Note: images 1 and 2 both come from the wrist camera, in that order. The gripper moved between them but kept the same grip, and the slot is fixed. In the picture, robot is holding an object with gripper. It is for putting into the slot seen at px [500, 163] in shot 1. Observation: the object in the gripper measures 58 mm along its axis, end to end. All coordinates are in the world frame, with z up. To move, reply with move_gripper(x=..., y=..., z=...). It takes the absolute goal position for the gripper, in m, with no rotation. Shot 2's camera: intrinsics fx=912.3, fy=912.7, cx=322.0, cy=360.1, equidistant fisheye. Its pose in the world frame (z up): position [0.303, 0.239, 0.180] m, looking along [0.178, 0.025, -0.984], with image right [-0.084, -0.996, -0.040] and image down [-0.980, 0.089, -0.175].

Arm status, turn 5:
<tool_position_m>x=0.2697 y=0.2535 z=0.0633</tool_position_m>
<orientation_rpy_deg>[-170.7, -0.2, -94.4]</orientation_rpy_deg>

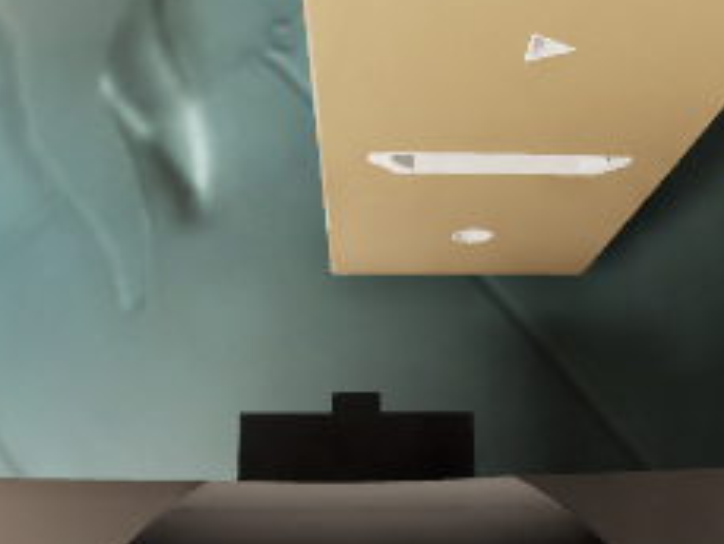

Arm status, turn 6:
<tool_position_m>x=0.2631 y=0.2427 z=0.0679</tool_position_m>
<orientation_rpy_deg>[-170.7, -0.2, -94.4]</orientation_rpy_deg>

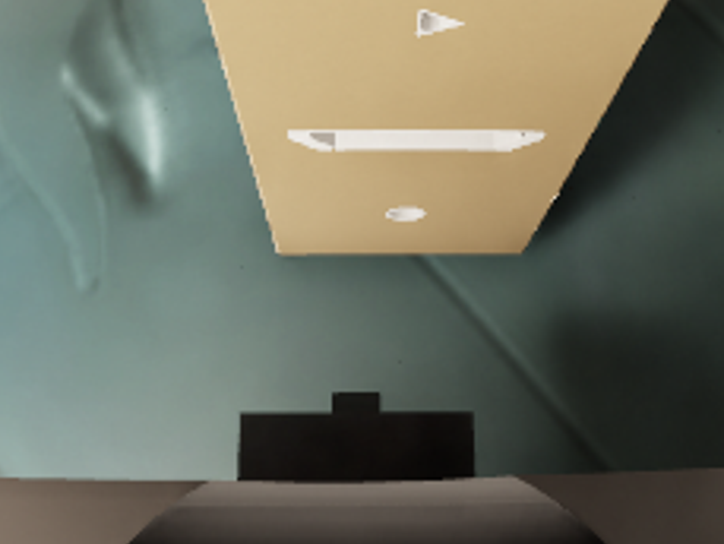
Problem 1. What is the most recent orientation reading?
[-170.7, -0.2, -94.4]
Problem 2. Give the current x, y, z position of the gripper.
x=0.2631 y=0.2427 z=0.0679
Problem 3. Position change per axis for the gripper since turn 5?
x=-0.0066 y=-0.0108 z=0.0046
